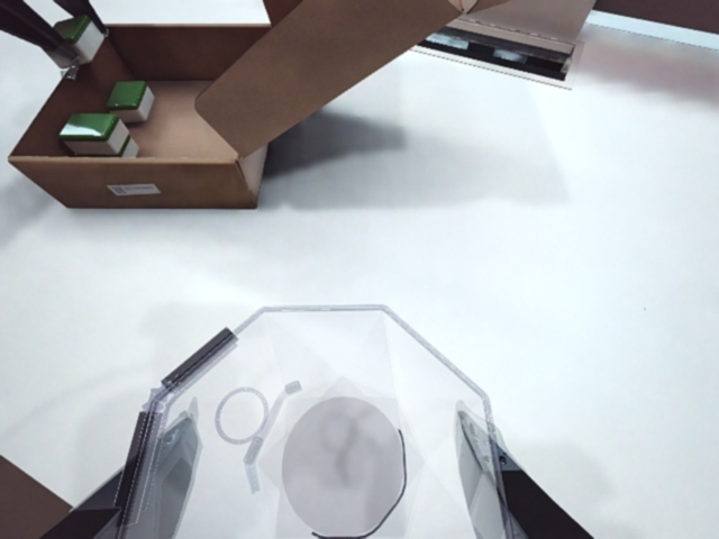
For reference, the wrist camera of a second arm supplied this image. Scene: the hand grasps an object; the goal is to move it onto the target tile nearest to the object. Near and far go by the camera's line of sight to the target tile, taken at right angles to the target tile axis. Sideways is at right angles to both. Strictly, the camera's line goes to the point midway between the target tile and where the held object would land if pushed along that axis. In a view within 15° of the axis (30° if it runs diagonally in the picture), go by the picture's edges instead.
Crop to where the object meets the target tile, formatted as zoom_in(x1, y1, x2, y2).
zoom_in(20, 0, 160, 140)
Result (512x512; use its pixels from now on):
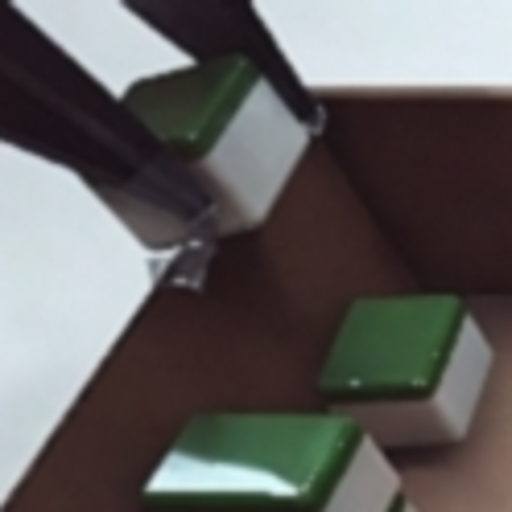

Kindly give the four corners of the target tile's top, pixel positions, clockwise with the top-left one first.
(352, 296), (459, 291), (421, 384), (308, 388)

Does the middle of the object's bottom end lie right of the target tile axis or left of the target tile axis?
left

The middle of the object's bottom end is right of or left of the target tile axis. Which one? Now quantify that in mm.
left, 11.2 mm

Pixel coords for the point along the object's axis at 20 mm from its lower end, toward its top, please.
(164, 113)

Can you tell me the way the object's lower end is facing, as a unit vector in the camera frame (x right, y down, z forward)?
[0.17, 0.49, 0.85]

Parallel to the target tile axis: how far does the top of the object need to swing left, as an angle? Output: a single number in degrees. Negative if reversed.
-6

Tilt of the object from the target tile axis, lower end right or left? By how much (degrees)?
right, 6 degrees

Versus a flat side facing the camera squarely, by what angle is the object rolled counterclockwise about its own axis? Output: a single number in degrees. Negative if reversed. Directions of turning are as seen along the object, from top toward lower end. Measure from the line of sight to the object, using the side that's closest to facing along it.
-35

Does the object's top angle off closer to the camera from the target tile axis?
no

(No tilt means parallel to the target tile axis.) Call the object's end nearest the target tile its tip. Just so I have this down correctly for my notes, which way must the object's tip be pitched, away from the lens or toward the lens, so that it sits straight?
Away

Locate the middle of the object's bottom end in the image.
(235, 198)

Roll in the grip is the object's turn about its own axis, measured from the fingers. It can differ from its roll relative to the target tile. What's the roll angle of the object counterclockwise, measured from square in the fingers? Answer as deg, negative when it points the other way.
+13

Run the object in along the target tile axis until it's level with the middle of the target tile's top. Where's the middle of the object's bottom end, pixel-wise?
(357, 367)

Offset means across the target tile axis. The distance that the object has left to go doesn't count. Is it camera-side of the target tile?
Yes.

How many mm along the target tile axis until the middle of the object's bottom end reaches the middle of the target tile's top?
47.9 mm

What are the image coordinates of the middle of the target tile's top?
(385, 338)

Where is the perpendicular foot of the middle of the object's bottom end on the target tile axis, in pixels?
(270, 169)
